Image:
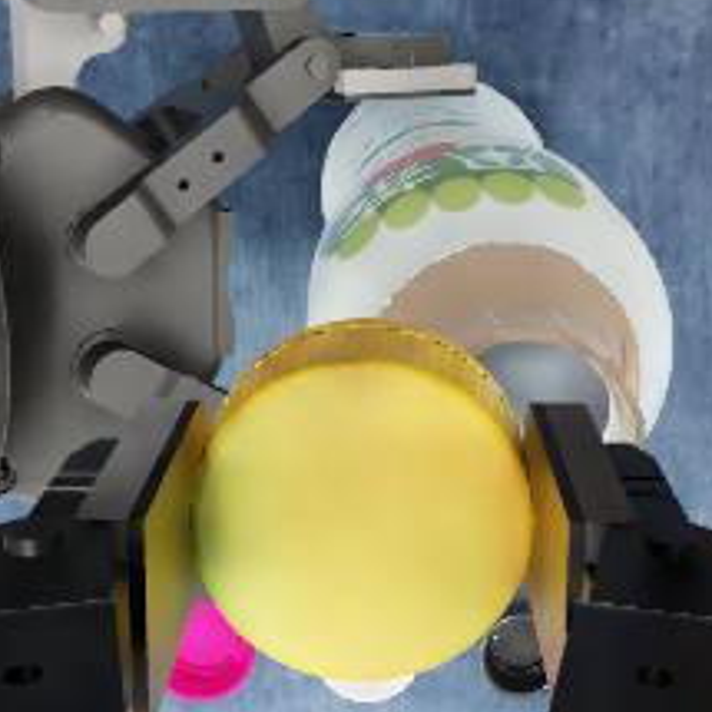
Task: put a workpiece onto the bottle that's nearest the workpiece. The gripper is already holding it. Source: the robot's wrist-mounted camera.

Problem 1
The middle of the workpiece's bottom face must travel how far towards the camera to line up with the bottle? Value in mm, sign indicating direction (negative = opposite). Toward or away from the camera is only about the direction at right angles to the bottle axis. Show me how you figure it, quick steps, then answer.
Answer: Leading end at [366, 470], bottle at [525, 447]
Gap along the axis ≈ 15.2 mm
Pushed straight on, it lands at [363, 426]
Its miss has a component of 60.1 px closer to the camera
Scale that way ≈ 6.95 px/mm
Offset = 60.1 / 6.95 = 8.6 mm
Answer: -8.6
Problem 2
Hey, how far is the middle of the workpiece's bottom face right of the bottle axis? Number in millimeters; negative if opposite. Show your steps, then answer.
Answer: Leading end at [366, 470], bottle at [525, 447]
Gap along the axis ≈ 15.2 mm
Pushed straight on, it lands at [363, 426]
Its miss has a component of 152.9 px left
Scale that way ≈ 7.36 px/mm
Offset = 152.9 / 7.36 = 20.8 mm
Answer: -20.8
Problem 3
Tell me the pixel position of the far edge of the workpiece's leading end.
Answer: [403, 612]
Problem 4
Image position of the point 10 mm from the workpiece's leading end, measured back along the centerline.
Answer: [363, 503]
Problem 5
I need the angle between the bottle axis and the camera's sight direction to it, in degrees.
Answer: 23
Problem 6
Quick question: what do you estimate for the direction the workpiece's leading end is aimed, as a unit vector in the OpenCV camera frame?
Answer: [-0.01, -0.18, 0.98]
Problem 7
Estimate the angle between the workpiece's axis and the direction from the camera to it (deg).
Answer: 22
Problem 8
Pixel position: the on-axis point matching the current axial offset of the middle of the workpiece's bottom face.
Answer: [544, 492]
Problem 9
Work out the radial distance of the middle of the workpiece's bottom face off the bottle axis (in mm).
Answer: 22.5
